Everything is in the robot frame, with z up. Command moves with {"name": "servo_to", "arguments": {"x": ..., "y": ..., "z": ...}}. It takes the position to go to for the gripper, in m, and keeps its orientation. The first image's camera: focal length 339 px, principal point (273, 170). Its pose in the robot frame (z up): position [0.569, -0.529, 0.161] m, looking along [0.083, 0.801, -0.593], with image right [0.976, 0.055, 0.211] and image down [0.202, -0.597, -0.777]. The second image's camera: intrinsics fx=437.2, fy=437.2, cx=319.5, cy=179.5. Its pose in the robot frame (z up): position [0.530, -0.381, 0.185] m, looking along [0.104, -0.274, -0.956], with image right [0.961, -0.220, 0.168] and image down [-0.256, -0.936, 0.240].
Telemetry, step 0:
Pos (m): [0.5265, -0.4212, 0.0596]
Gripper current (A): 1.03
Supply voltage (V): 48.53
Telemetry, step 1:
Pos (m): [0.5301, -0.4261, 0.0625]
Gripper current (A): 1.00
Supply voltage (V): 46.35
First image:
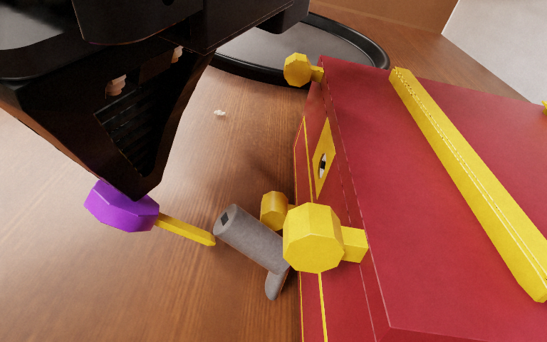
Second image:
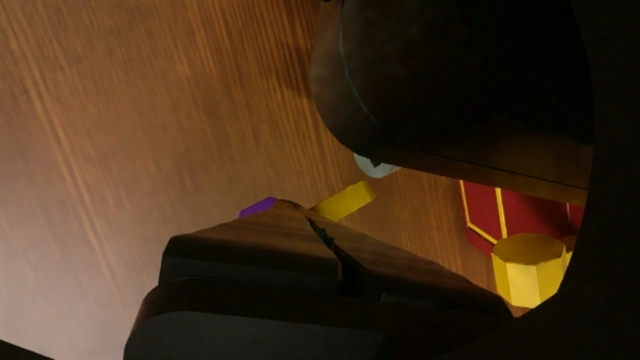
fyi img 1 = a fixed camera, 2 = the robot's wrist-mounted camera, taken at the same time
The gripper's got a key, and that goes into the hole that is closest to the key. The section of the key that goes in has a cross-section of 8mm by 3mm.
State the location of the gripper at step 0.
[0.5265, -0.4212, 0.0596]

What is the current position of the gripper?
[0.5301, -0.4261, 0.0625]

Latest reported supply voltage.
46.35 V

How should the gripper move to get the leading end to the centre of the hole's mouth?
{"name": "servo_to", "arguments": {"x": 0.5321, "y": -0.4139, "z": 0.0648}}
